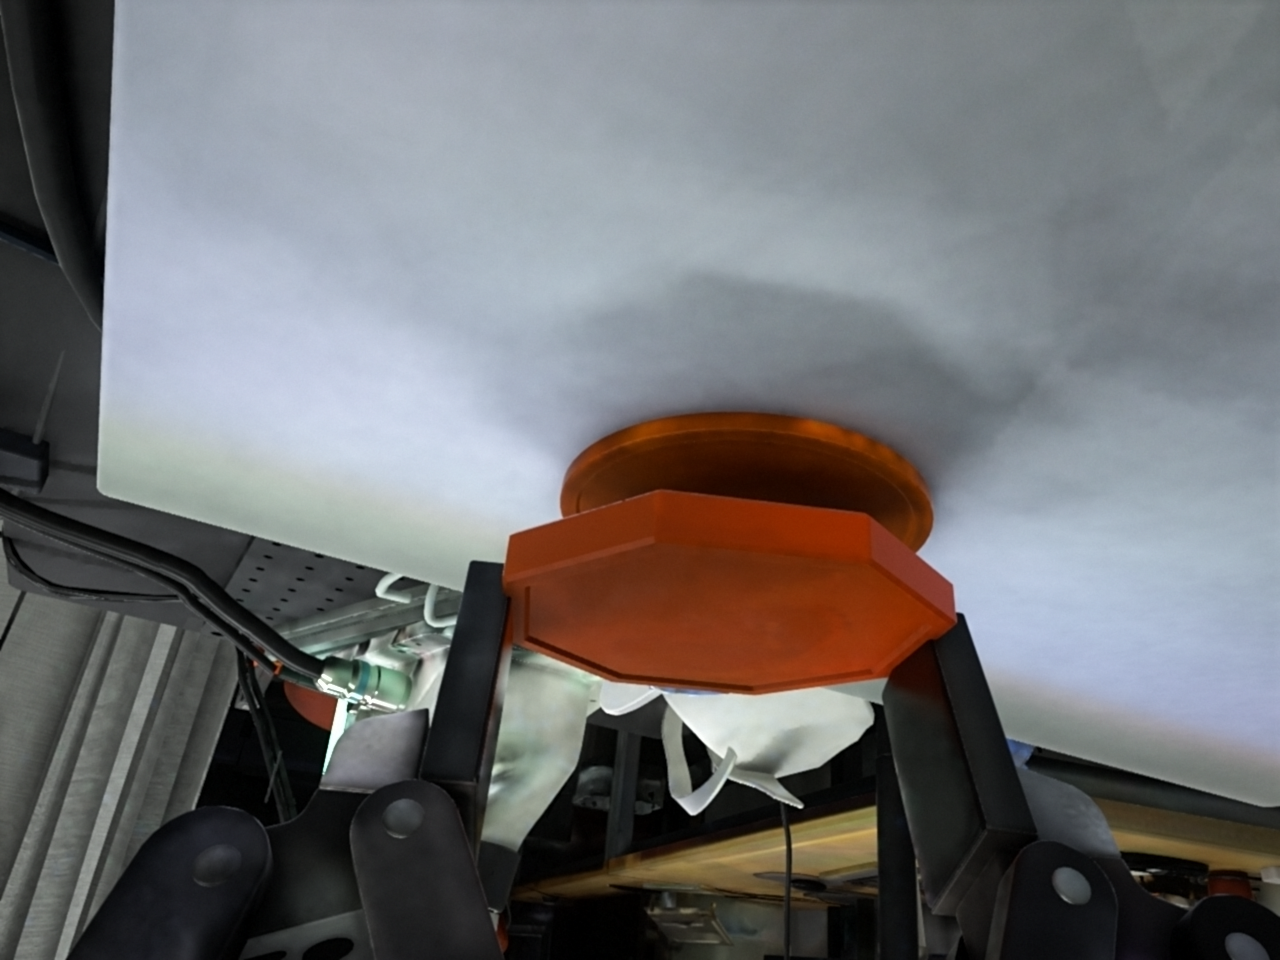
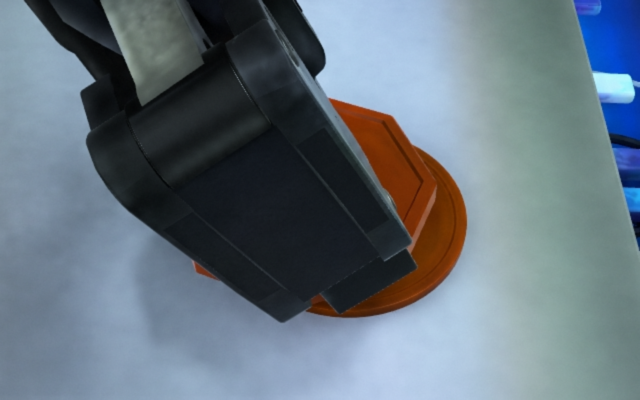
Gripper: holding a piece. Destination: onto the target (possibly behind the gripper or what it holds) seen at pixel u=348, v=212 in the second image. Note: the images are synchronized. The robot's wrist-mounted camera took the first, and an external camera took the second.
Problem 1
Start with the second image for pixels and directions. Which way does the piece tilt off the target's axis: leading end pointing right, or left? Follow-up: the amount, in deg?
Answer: right, 1°
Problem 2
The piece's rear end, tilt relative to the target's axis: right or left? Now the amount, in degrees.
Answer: left, 1°
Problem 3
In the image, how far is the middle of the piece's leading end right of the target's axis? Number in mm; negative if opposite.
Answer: -12.7
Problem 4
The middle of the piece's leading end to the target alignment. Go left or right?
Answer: right
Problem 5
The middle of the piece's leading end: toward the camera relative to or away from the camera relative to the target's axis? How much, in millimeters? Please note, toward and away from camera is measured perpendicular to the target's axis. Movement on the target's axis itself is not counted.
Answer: toward, 11.8 mm
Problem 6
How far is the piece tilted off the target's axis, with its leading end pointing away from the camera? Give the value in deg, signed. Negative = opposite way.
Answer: -1
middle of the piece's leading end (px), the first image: (717, 589)
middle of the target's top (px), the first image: (741, 526)
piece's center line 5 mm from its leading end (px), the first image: (716, 620)
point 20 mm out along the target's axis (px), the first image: (736, 631)
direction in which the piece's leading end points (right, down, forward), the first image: [0.08, -0.88, 0.48]
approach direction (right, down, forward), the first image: [0.09, -0.88, 0.47]
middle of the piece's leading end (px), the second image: (300, 198)
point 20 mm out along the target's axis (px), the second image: (349, 163)
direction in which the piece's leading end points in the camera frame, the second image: [0.02, 0.66, 0.75]
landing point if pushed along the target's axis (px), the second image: (302, 245)
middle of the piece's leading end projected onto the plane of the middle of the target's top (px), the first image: (723, 480)
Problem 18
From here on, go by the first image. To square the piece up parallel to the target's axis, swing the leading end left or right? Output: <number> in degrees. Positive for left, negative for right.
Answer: -1
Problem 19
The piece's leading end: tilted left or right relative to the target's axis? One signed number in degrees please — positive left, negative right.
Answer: +1
